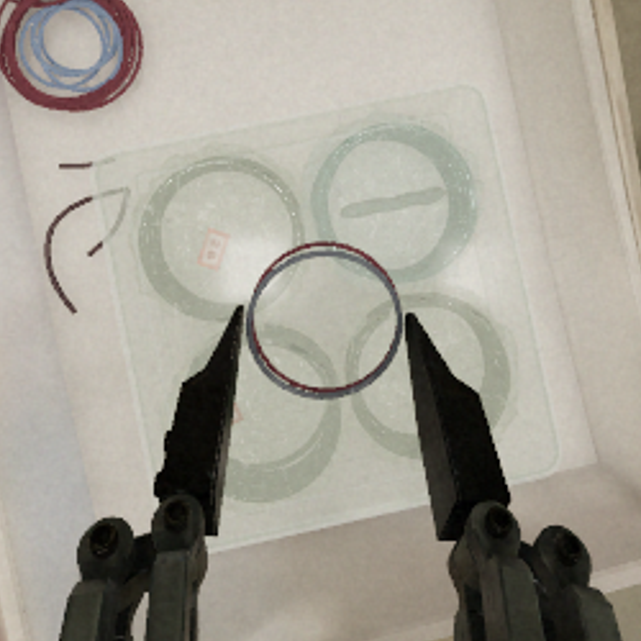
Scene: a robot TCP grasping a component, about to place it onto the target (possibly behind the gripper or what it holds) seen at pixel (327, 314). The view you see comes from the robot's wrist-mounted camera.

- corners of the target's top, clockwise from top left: (83, 155), (483, 75), (570, 474), (163, 565)
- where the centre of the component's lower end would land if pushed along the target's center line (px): (322, 313)
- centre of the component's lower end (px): (324, 325)
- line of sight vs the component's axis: 23°

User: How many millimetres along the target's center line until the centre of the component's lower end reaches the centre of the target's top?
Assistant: Can't tell exactly from nearly end-on: probably 12 to 32 mm. A side view would help.

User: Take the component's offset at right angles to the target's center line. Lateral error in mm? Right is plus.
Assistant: -1.6 mm

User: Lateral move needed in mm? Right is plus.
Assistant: 1.6 mm
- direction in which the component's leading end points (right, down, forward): [-0.05, -0.15, 0.99]
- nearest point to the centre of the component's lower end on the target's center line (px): (329, 326)

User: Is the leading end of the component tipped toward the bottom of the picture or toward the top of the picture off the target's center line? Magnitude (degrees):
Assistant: up, 11°

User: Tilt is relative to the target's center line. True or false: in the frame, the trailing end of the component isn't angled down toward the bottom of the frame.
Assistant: False
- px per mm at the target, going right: 2.8
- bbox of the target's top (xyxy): [83, 75, 570, 565]
